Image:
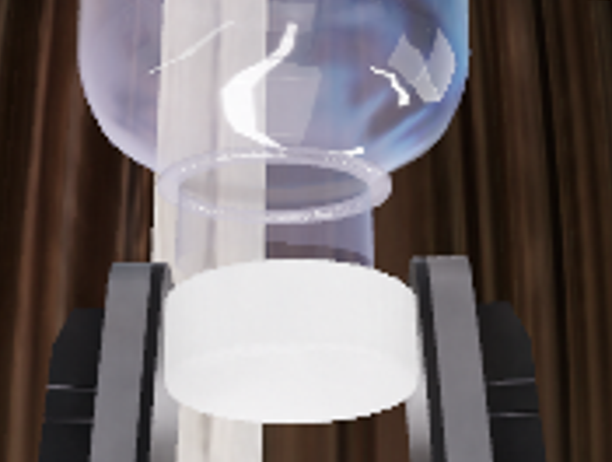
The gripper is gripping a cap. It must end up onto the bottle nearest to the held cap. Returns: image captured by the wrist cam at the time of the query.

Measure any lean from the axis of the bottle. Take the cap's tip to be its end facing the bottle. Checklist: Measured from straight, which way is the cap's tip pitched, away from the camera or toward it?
The tip is pitched 11° away from the camera.
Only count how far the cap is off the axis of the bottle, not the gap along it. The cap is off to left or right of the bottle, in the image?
Right
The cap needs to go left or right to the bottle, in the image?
Left
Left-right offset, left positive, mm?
-2 mm
